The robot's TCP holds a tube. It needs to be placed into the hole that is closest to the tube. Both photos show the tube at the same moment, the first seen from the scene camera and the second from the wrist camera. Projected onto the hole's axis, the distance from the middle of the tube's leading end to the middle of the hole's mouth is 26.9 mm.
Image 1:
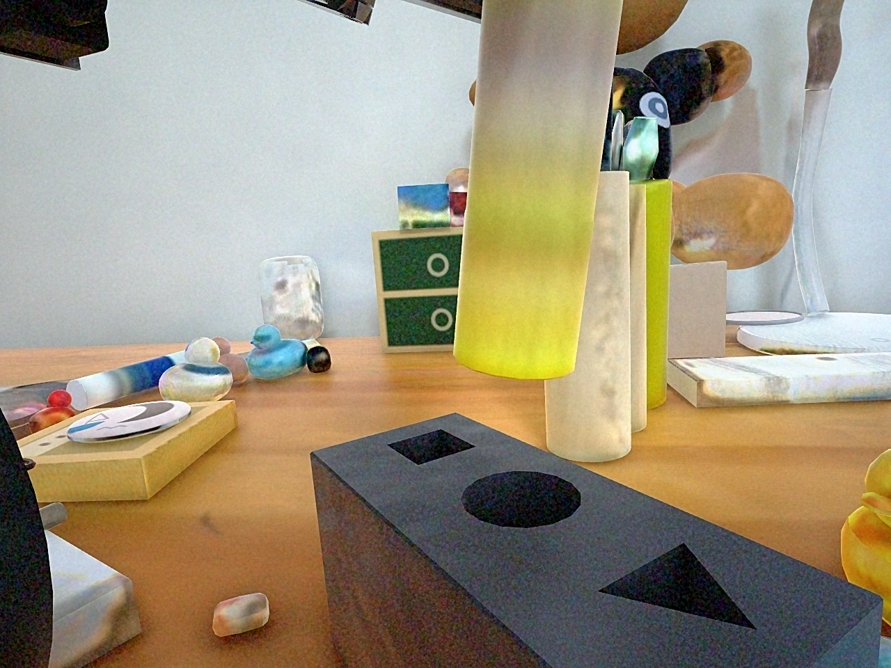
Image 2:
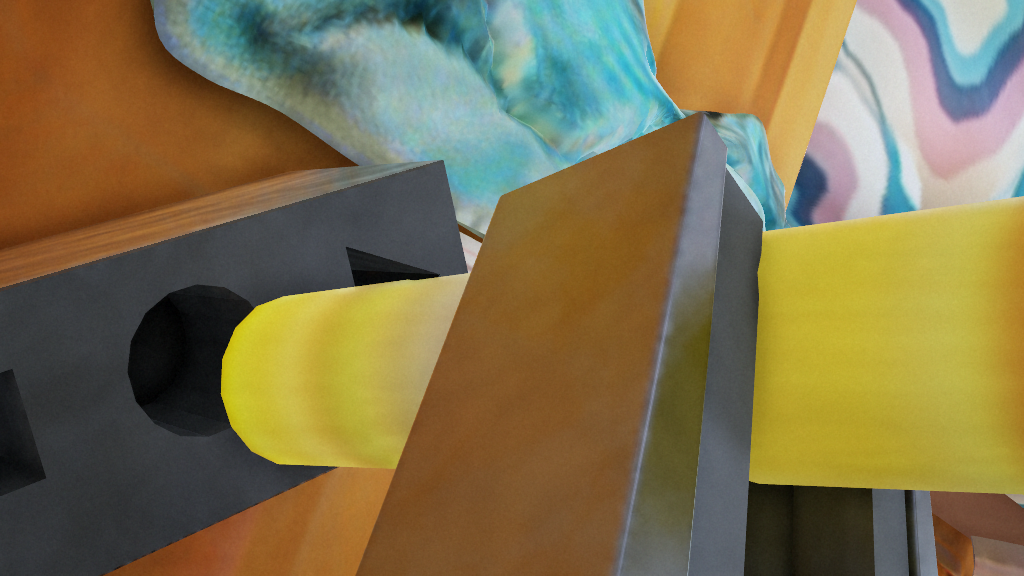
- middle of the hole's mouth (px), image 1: [520, 496]
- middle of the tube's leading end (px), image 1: [513, 361]
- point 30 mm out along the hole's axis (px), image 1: [513, 344]
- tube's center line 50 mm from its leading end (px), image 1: [545, 66]
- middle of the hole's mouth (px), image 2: [202, 360]
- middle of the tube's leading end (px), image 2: [292, 380]
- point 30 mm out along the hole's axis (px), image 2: [302, 381]
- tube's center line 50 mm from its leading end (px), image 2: [574, 367]
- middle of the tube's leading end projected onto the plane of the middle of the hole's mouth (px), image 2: [204, 362]
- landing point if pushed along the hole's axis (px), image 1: [519, 497]

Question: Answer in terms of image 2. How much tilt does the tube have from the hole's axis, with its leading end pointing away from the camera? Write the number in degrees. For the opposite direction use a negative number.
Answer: -4

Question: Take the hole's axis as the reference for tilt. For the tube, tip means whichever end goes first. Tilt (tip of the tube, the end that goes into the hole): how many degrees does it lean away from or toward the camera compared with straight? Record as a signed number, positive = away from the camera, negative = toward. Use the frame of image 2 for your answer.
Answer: -4°
